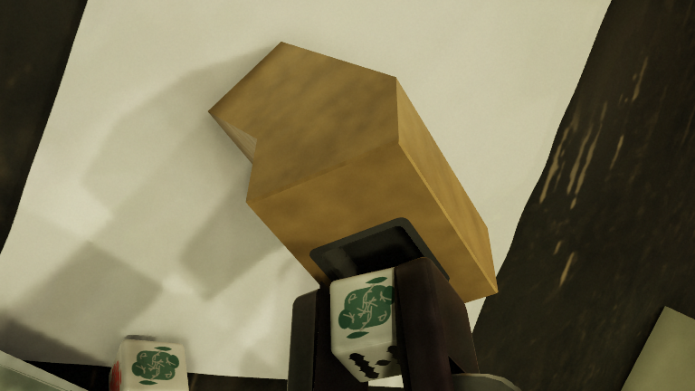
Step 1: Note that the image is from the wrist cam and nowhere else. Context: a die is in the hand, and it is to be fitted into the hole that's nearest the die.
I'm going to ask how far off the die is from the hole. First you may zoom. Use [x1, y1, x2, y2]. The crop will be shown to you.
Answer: [250, 151, 490, 391]
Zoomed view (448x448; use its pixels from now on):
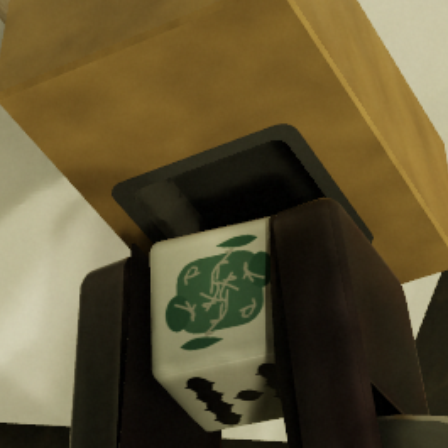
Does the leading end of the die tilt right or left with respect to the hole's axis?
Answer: Left
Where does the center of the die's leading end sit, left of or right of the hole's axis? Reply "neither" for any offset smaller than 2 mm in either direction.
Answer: neither
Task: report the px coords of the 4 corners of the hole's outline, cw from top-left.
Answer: [128, 192], [282, 136], [356, 239], [210, 288]
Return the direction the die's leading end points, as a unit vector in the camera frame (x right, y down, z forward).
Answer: [-0.04, -0.79, 0.61]
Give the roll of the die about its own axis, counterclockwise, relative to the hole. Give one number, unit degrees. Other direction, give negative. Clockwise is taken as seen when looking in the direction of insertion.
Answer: -9
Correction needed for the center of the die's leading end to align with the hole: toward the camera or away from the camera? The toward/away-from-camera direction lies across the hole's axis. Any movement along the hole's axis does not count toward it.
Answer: Away
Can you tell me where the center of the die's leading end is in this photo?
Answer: [240, 258]
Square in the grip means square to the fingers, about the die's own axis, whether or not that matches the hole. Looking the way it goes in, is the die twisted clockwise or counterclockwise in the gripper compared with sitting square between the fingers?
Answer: It's twisted clockwise in the gripper.
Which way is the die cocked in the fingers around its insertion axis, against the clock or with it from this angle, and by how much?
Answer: With the clock, 9°
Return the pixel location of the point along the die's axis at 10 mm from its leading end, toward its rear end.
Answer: [246, 341]
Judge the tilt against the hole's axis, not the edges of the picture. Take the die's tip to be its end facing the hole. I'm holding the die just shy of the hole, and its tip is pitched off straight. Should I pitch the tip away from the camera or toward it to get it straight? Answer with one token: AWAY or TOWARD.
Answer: AWAY
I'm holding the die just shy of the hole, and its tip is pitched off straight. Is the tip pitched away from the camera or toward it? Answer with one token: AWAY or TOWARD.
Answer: TOWARD
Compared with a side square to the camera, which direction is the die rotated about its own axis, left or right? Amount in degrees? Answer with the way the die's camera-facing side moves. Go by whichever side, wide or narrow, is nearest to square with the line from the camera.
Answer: Left, 16°
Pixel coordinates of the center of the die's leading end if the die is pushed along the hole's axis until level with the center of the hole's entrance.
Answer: [239, 204]
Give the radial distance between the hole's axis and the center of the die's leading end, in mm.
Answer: 2 mm
